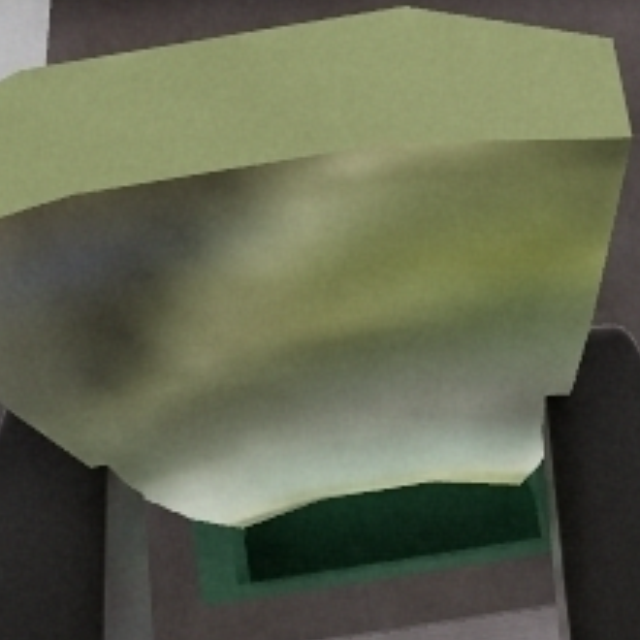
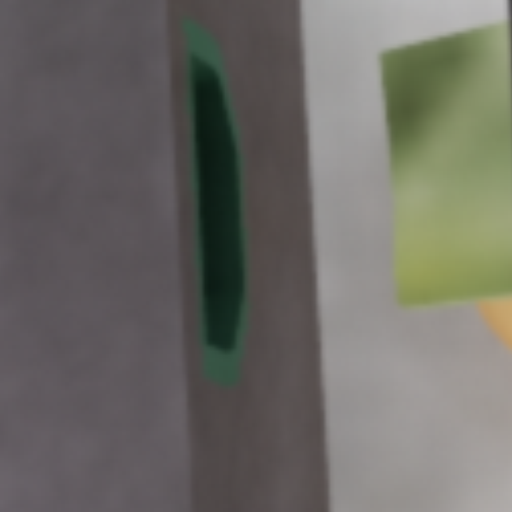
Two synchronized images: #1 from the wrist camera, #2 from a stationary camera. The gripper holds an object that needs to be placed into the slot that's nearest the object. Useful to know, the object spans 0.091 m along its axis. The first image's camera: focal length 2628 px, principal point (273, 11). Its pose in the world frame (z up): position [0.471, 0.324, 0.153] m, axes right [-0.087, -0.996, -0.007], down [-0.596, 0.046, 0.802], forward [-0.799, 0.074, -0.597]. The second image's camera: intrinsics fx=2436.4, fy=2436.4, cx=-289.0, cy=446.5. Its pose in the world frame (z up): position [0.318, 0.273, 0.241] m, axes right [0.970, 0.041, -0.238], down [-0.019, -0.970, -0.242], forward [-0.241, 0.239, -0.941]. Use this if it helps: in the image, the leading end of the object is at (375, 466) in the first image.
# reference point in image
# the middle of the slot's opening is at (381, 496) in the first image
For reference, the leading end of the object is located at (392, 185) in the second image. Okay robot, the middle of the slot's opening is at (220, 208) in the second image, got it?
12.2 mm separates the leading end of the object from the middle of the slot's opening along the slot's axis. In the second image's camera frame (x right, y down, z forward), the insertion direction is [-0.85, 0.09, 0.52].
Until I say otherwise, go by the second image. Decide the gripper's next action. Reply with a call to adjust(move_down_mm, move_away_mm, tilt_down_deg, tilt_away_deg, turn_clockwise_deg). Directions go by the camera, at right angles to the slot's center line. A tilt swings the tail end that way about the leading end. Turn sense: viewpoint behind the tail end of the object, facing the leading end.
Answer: adjust(-0.1, 0.0, 1, 2, 0)
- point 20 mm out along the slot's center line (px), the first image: (366, 446)
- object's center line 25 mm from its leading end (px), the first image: (352, 409)
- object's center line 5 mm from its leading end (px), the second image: (465, 173)
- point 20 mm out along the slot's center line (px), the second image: (507, 165)
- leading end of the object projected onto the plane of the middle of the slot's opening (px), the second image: (220, 210)
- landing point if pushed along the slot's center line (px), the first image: (384, 495)
